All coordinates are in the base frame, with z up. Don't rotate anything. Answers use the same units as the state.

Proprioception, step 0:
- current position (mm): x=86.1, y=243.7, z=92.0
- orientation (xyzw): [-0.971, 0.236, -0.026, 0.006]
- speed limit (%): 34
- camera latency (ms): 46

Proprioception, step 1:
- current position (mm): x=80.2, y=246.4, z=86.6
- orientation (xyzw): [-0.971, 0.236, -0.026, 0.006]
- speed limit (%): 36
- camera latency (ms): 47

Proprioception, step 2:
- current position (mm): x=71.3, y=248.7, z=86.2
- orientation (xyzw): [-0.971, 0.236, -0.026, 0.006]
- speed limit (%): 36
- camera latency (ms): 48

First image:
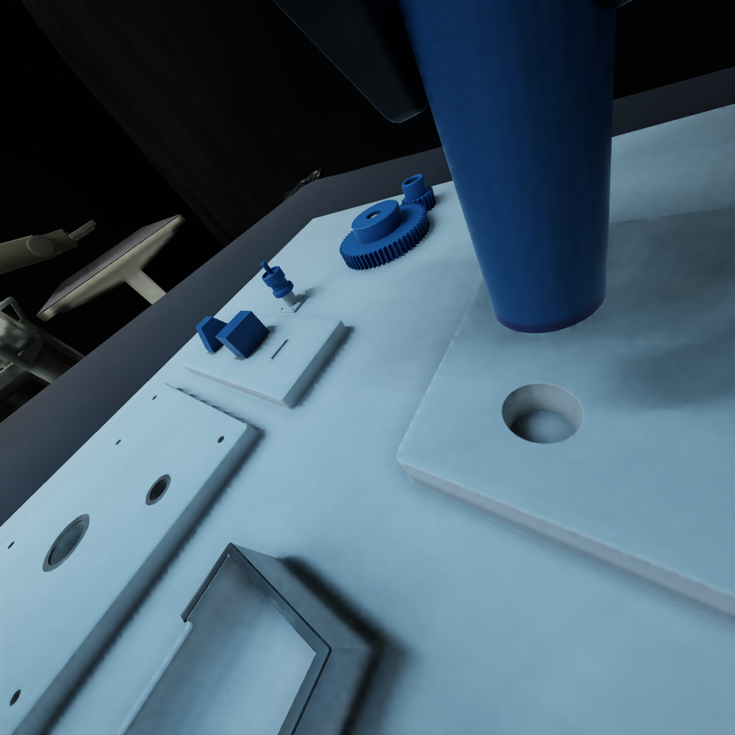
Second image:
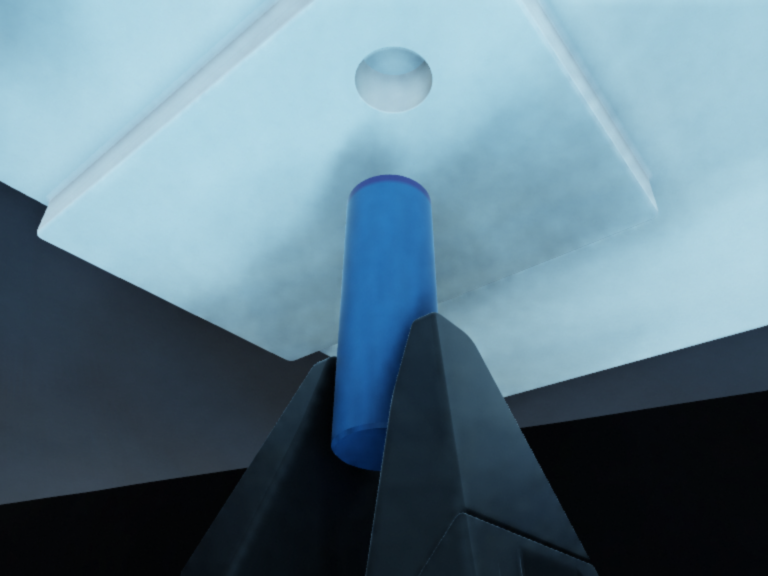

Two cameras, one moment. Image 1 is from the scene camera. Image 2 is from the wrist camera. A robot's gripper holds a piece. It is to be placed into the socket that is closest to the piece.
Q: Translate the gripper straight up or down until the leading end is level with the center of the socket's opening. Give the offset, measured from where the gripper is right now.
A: x=0.0, y=0.0, z=-34.0
